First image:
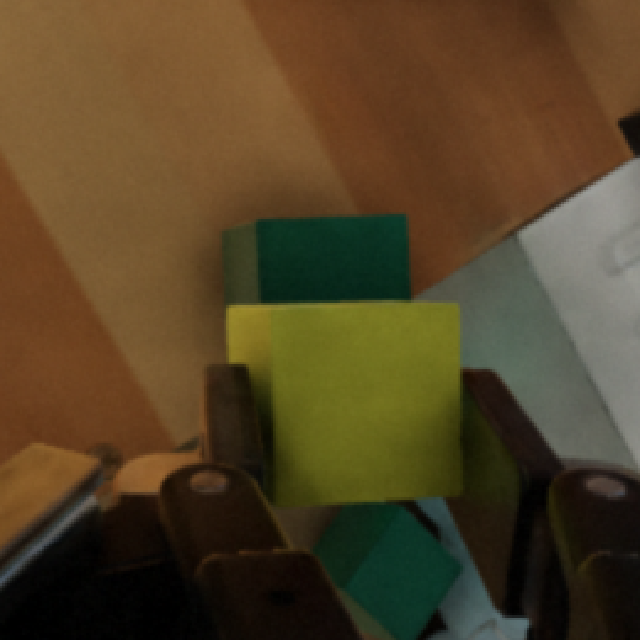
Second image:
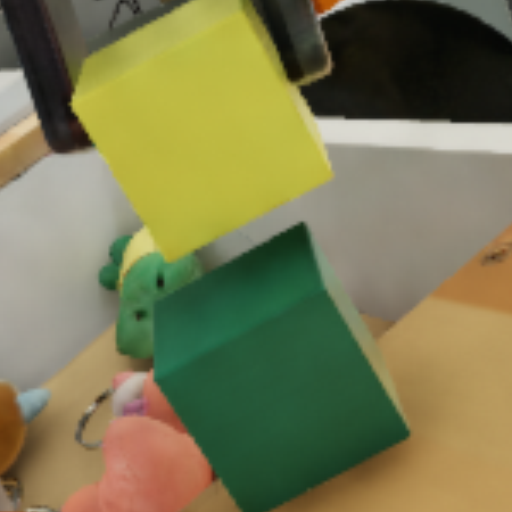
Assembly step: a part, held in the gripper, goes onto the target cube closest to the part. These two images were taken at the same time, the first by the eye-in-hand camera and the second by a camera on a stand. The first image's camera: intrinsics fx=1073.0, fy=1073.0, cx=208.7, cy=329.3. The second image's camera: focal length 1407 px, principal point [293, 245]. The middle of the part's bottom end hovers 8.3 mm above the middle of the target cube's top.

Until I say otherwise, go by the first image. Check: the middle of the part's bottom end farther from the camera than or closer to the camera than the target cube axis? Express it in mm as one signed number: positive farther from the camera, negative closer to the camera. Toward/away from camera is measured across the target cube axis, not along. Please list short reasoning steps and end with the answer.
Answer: The first image: leading end at [310, 386], target cube at [337, 296]
The second image: leading end at [247, 192], target cube at [231, 294]
Let g be the gap along the axis, d the offset away from the first image's camera, and s the offset downward in the first image
s ≈ 16.3 mm
In the first image it looks -5.1 mm out along the axis: 0.33 g + 0.94 d - 0.12 s = -5.1
In the second image it looks 12.8 mm out along the axis: 0.93 g + 0.11 d + 0.35 s = 12.8
Solving: g = 8.4 mm, d = -6.3 mm
So: -6.3

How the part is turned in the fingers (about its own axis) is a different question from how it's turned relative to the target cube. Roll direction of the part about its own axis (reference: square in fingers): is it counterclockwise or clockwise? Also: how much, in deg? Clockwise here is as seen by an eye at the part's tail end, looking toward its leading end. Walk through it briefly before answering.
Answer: Across its leading end, its midline runs from [308, 303] to [312, 469]
Square in the fingers, that would run from [312, 303] to [308, 469]
So it's rolled about 2° counterclockwise
So: 2 degrees counterclockwise

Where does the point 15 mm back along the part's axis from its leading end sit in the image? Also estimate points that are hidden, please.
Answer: [338, 395]

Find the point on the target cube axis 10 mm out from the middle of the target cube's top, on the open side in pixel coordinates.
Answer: [356, 295]

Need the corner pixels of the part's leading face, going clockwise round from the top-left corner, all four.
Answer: [225, 305], [389, 300], [391, 464], [230, 474]

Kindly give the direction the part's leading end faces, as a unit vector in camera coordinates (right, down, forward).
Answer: [-0.20, -0.04, 0.98]

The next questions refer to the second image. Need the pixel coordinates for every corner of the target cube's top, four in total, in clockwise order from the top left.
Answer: [150, 302], [304, 217], [325, 286], [150, 380]

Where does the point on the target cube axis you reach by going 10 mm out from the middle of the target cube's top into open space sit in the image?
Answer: [199, 243]

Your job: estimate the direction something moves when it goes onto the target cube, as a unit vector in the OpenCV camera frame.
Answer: [0.48, 0.80, 0.36]

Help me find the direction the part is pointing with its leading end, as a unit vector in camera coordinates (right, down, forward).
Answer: [0.46, 0.82, 0.34]

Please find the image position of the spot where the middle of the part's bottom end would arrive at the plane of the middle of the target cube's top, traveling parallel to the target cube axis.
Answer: [272, 234]

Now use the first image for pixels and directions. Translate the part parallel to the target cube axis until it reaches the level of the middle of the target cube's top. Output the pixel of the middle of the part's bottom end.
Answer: [296, 383]
